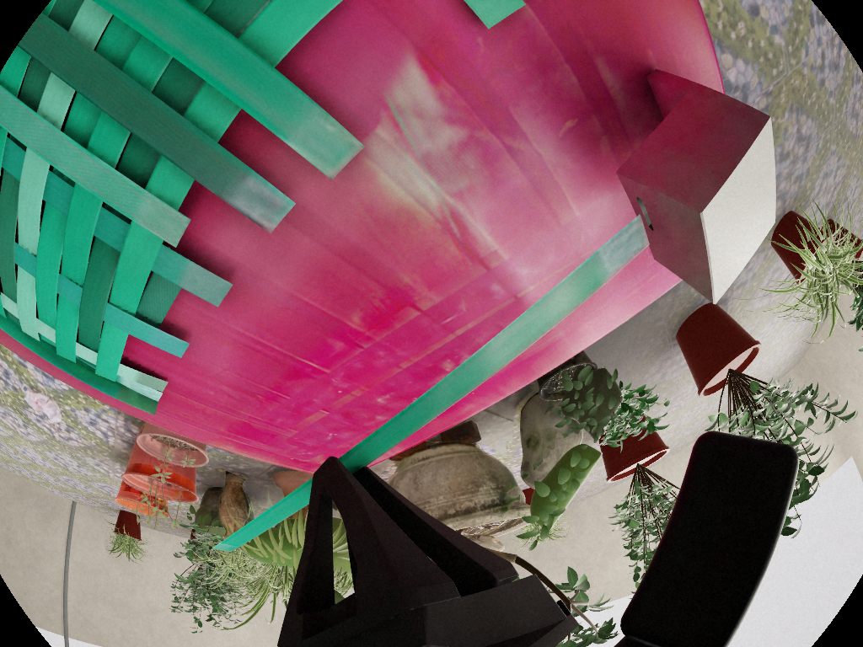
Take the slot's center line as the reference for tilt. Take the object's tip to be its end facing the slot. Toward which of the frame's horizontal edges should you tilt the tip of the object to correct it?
Toward the top edge
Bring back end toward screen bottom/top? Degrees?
Toward screen bottom, 4°
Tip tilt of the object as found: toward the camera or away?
As found, the tip is tilted 2° away from the camera.
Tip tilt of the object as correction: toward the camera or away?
As correction, the tip should be tilted 2° toward the camera.
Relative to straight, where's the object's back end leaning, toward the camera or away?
It's leaning toward the camera.
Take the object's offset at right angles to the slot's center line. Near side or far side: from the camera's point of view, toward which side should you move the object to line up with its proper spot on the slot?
Far side
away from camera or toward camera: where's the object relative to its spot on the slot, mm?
toward camera, 5 mm
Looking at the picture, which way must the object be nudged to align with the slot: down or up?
Up
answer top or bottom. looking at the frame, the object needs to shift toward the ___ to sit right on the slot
top
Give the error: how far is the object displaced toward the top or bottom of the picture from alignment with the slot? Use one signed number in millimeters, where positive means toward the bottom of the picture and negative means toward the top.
+3 mm
